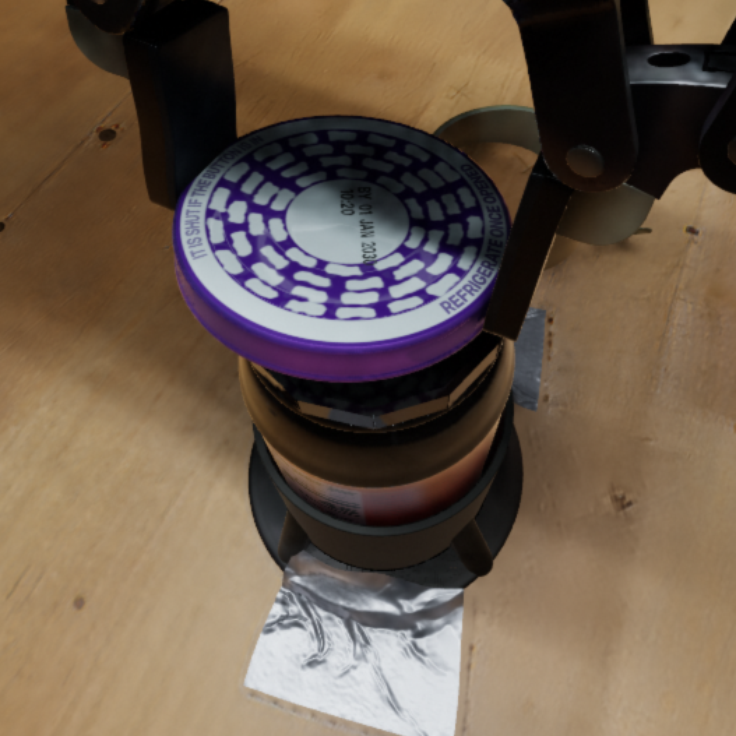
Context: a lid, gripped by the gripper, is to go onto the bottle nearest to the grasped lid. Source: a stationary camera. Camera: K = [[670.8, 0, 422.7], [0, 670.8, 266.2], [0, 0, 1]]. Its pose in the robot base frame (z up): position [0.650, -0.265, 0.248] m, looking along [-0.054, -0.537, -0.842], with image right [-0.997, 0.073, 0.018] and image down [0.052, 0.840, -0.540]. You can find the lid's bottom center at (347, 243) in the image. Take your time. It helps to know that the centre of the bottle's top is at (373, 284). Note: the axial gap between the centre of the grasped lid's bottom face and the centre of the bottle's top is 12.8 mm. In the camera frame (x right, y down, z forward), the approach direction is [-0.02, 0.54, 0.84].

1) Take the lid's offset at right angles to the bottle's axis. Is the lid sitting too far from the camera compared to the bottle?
Yes

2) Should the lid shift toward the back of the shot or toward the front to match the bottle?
Toward the front

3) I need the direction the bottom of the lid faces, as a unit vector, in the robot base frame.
[0.10, 0.16, -0.98]

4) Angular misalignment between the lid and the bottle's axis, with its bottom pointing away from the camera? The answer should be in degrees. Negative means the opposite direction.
-9

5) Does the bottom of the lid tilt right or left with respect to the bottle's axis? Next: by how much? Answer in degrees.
Left, 6 degrees

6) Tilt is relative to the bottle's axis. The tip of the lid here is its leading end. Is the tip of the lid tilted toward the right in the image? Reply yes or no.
no

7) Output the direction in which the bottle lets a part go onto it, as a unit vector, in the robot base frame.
[0.00, 0.00, -1.00]

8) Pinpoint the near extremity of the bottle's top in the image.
(389, 415)

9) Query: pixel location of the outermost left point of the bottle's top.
(233, 300)

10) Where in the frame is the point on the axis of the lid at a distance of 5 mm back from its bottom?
(348, 226)

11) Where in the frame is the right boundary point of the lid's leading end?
(505, 239)

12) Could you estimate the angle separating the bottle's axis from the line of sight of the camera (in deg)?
31 degrees

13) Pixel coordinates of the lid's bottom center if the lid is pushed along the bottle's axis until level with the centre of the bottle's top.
(351, 276)

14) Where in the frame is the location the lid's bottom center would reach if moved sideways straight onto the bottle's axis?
(370, 252)
